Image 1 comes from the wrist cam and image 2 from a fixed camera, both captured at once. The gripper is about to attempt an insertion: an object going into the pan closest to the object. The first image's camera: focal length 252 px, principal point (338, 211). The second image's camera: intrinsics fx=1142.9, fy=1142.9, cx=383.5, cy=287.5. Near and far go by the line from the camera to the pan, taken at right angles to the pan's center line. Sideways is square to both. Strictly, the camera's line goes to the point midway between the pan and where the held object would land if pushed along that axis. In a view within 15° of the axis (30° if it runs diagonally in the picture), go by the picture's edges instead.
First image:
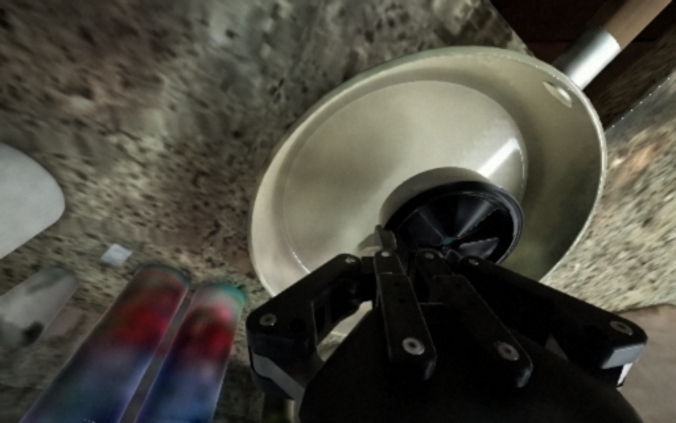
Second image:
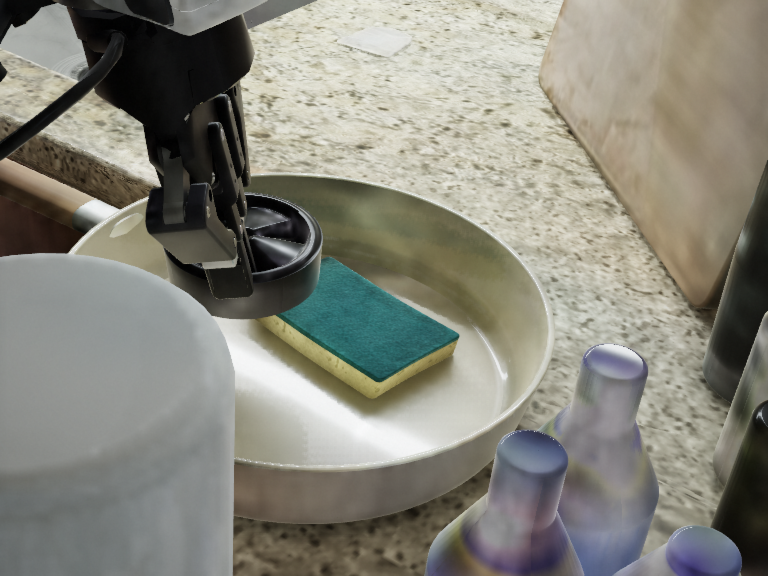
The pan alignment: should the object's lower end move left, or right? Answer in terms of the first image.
left
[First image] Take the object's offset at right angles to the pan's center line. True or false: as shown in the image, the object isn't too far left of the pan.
True
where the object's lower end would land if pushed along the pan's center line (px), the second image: (243, 288)
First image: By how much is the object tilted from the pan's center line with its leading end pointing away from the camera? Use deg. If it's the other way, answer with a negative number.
+2.3
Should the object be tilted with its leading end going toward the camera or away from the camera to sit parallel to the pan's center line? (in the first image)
toward
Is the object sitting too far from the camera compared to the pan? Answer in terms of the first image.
No
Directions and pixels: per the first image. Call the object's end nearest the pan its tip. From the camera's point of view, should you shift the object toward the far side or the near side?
The far side
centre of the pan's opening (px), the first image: (421, 247)
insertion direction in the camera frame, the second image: [-0.09, 0.82, 0.57]
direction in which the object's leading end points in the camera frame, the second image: [-0.06, 0.81, 0.59]
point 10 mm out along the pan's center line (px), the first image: (425, 256)
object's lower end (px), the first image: (436, 220)
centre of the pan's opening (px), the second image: (306, 295)
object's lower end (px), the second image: (244, 272)
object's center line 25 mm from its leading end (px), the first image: (451, 241)
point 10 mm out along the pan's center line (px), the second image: (307, 280)
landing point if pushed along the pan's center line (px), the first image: (431, 212)
